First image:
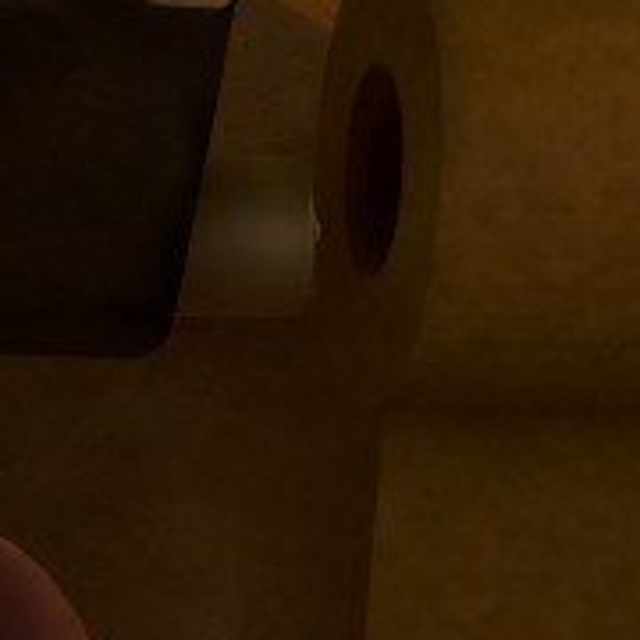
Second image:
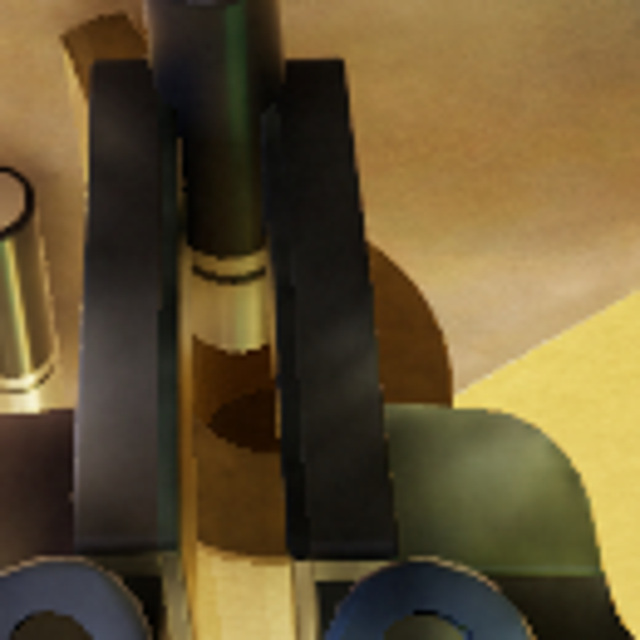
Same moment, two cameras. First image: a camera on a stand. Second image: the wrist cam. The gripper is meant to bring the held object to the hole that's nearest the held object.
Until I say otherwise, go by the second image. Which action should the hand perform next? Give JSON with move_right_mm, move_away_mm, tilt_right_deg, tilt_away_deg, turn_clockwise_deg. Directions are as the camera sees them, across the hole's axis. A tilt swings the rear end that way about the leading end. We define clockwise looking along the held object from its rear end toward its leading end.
{"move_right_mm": 2.0, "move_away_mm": -3.9, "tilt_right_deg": 0, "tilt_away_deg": -2, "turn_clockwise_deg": 0}

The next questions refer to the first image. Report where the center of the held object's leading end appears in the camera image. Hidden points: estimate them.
[312, 235]

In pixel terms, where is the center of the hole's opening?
[372, 170]

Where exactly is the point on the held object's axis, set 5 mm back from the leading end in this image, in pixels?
[236, 235]

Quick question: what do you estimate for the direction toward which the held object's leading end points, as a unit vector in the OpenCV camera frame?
[0.93, 0.04, 0.35]

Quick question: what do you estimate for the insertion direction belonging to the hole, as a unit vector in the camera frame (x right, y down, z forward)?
[0.93, 0.06, 0.37]

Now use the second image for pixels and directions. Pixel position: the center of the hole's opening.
[265, 369]

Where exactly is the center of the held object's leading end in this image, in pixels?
[237, 304]

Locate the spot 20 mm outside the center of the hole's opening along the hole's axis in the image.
[256, 236]

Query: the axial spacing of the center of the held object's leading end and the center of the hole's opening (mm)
4

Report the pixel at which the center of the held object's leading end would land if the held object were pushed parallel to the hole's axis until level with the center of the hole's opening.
[239, 328]

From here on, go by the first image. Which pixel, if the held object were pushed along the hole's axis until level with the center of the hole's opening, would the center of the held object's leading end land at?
[369, 237]

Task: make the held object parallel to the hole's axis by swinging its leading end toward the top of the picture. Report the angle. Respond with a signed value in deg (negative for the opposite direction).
-1.4

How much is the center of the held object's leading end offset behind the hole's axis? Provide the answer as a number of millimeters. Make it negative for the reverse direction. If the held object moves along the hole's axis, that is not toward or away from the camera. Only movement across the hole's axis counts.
0
